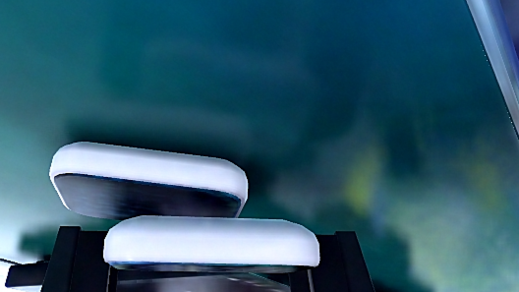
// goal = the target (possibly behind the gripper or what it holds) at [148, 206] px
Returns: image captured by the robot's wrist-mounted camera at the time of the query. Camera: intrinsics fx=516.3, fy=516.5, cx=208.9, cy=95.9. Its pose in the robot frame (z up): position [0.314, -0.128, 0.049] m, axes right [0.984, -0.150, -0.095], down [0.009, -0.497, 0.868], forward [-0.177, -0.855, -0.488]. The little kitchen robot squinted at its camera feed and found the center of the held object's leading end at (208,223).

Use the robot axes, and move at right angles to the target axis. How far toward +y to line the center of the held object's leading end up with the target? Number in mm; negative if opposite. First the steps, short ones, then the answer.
Move to the right ≈ -15.5 mm, along [0.97, -0.24, 0.00]
Move away from the viewer ≈ 5.0 mm, along [-0.24, -0.97, 0.00]
y: -15.5 × -0.24 + 5.0 × -0.97 = -1.1 mm
So: -1.1

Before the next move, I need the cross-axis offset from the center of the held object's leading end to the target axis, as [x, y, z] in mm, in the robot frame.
[-16.3, -1.1, 0.0]

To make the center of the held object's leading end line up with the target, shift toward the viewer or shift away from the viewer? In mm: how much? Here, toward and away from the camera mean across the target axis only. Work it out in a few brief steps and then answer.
Leading end at (208,223), target at (148,206)
Gap along the axis ≈ 3.8 mm
Pushed straight on, it lands at (210,208)
Its miss has a component of 5.8 px toward the viewer
Scale that way ≈ 1.17 px/mm
Offset = 5.8 / 1.17 = 5.0 mm
So: Away, 5.0 mm

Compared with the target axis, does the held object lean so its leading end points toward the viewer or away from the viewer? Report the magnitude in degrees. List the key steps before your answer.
If it were straight, the held object would be seen about 75° from end-on
It's seen about 83° from end-on
Its tail end leans 83 - 75 = 8° away from the viewer, so its leading end points toward the viewer
So: Toward, 8°

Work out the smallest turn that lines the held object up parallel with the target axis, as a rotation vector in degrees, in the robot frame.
[-9, -3, 0]

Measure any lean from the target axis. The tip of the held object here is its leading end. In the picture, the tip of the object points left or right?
left

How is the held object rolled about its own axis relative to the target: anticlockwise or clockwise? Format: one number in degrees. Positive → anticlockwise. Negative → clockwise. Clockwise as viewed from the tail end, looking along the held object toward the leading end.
-1

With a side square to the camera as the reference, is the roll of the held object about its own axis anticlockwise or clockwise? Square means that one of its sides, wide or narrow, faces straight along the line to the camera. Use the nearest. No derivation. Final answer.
Clockwise

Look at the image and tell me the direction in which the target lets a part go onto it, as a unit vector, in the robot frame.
[0.00, 0.00, -1.00]

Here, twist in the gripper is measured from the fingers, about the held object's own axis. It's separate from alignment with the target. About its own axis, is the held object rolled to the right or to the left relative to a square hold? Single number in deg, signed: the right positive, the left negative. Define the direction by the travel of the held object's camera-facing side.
2

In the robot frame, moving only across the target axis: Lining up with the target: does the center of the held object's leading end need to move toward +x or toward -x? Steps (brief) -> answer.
Move to the right ≈ -15.5 mm, along [0.97, -0.24, 0.00]
Move away from the viewer ≈ 5.0 mm, along [-0.24, -0.97, 0.00]
x: -15.5 × 0.97 + 5.0 × -0.24 = -16.2 mm
So: -x

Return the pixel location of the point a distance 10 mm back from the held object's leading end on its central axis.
(208,266)

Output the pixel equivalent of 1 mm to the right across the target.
3.9

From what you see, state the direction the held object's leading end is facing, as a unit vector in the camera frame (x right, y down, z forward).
[0.02, -0.93, 0.36]

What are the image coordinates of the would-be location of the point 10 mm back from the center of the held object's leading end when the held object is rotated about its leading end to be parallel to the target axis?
(204,265)

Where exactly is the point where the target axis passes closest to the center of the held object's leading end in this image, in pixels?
(146,221)
